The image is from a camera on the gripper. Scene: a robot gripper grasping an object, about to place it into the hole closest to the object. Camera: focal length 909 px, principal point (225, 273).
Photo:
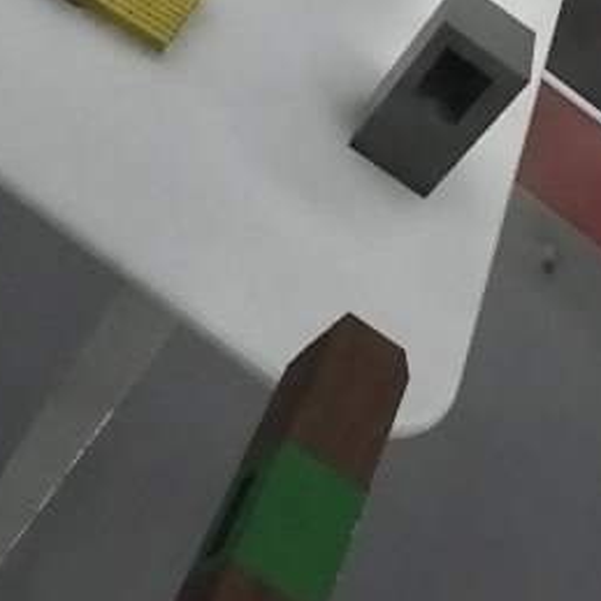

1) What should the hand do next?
Tilt the object's tail end 4° right and 14° toward the camera, pivoting on its leading end. Shift the object 3.0 mm right and 0.6 mm away from the camera. Then slide it straight in.
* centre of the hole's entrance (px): (450, 87)
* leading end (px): (356, 346)
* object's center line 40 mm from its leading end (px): (276, 536)
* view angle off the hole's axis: 22°
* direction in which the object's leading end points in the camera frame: [0.40, -0.69, 0.61]
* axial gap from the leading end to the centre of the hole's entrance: 128.4 mm
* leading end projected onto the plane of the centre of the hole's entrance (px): (441, 83)
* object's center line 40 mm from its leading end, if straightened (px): (304, 509)
